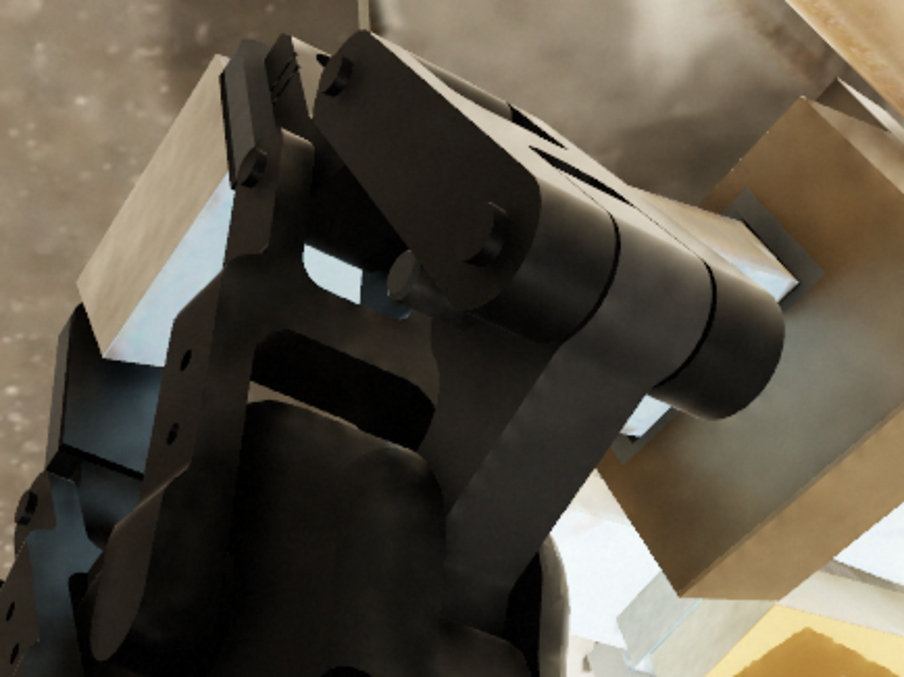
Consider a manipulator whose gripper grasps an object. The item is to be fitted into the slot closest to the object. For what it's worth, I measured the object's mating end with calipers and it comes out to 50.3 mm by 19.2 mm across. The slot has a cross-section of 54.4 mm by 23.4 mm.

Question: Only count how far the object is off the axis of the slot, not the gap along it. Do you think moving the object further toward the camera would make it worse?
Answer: Yes

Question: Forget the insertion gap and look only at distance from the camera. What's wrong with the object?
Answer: Too close to the camera.
